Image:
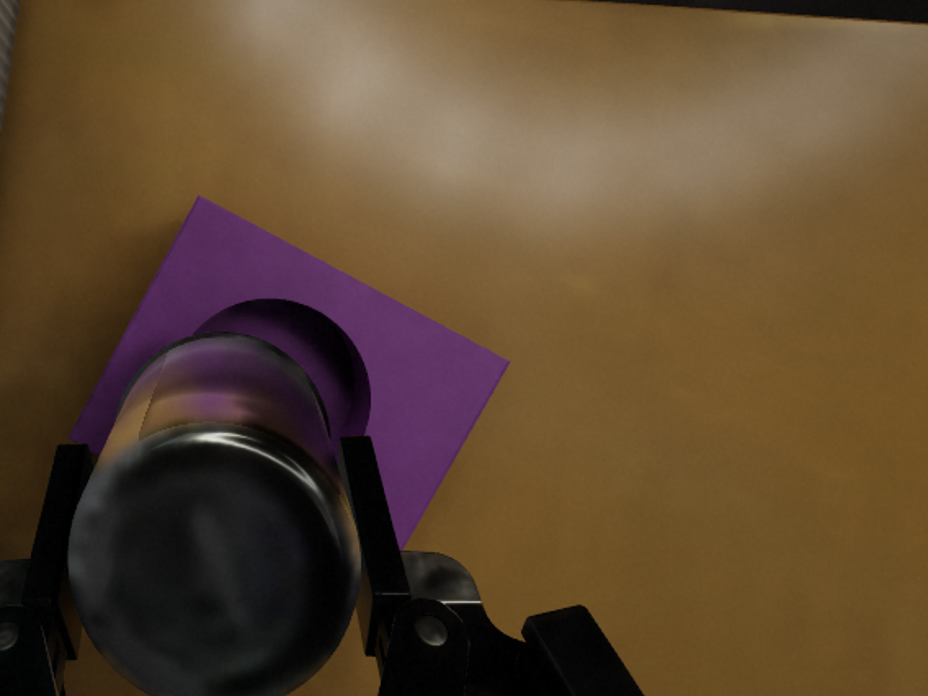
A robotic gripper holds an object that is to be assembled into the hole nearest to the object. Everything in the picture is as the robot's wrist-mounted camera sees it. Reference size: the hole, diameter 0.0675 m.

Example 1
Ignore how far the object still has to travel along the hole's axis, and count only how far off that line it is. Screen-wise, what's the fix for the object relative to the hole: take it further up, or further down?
Take it further up on the screen.
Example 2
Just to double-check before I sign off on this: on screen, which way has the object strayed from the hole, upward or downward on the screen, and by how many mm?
Downward, 8.8 mm
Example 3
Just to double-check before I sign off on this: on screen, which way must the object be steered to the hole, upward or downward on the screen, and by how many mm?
Upward, 8.8 mm
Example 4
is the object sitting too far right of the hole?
no
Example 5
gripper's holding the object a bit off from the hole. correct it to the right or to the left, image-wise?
to the right
